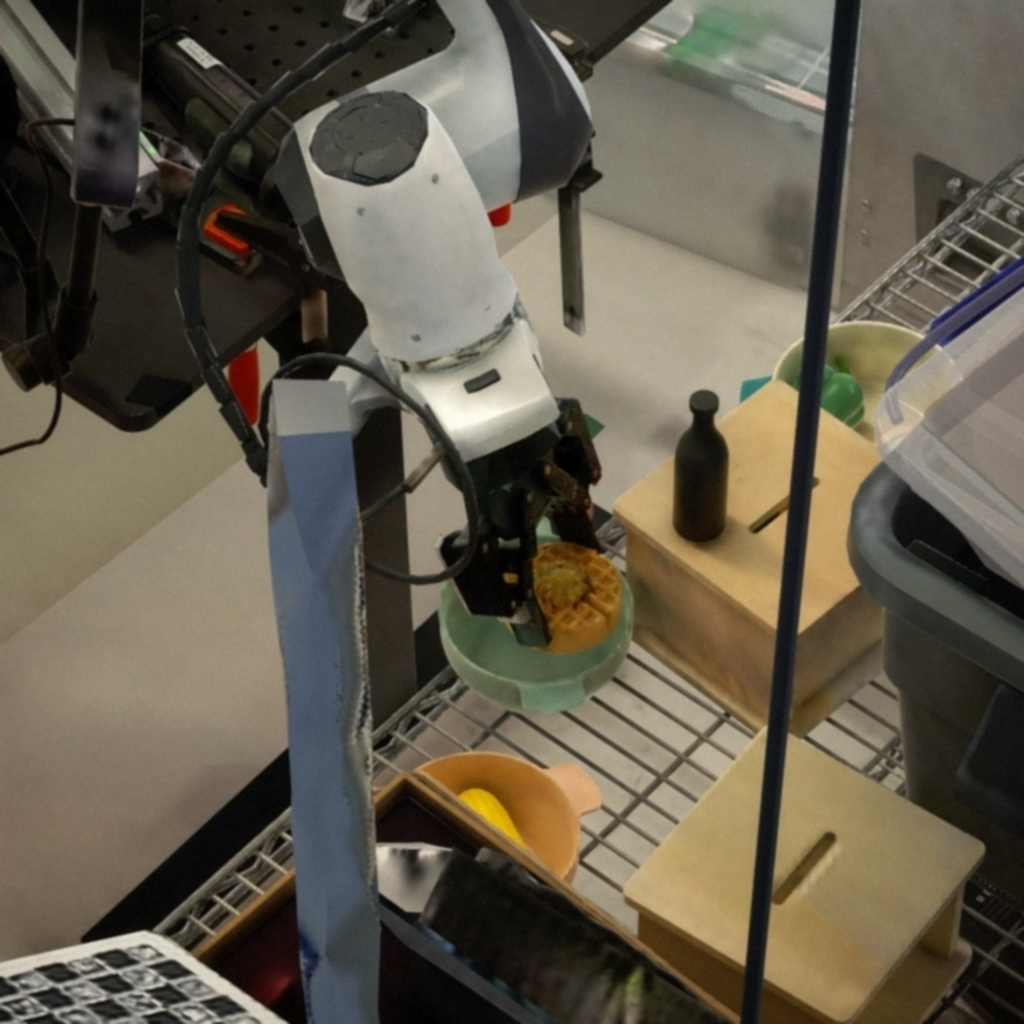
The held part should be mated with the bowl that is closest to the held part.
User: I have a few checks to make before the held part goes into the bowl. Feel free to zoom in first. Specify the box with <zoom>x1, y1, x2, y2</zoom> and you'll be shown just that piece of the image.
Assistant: <zoom>390, 500, 750, 860</zoom>
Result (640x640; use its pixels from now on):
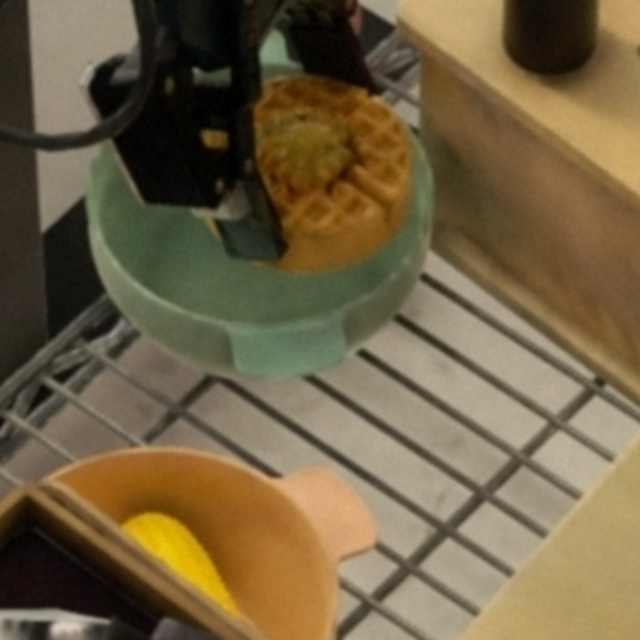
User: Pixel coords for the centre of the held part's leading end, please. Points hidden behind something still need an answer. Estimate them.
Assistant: (305,194)
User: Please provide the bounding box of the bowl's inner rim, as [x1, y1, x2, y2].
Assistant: [94, 66, 425, 322]
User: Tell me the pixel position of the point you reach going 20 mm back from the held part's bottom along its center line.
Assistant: (306,156)
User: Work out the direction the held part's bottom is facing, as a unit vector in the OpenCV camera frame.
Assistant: [-0.01, 0.66, 0.75]
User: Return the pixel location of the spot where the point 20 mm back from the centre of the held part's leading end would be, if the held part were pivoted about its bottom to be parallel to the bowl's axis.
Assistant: (305,155)
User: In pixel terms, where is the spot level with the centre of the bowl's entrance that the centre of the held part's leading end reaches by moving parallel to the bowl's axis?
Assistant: (305,197)
